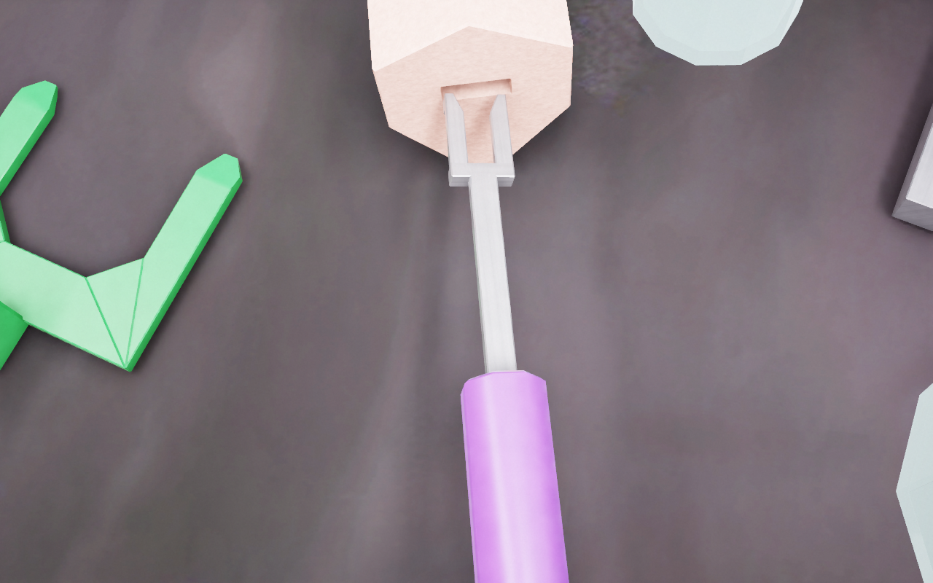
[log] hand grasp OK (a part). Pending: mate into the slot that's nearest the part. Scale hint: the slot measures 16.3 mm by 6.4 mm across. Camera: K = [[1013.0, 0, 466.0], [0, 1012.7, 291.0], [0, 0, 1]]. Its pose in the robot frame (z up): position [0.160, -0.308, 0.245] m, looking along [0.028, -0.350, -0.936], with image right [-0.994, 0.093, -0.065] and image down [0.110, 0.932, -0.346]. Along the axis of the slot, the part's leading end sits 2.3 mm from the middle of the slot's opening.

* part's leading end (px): [474, 98]
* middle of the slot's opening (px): [476, 90]
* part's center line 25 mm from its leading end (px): [483, 193]
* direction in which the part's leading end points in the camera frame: [-0.08, -0.90, 0.42]
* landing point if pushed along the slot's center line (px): [473, 89]
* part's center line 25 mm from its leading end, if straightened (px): [485, 197]
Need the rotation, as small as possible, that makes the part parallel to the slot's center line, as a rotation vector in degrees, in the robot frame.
[-5, 0, 1]
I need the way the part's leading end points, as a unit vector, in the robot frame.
[-0.01, -1.00, -0.08]
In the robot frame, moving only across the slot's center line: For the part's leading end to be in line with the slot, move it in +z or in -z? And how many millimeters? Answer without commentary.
-z, 0.3 mm
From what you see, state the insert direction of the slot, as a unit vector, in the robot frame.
[0.00, -1.00, 0.00]
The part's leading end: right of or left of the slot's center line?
left
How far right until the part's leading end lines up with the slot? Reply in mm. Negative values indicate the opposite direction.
0.7
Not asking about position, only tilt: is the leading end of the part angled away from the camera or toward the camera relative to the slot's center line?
away
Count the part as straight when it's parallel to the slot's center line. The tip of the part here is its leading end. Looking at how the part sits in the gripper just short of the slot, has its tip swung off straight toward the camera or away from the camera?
Its tip has swung 5° away from the camera.
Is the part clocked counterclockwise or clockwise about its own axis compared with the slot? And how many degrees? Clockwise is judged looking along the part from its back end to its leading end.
clockwise, 12 deg
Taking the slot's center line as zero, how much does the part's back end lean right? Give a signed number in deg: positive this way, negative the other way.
-1
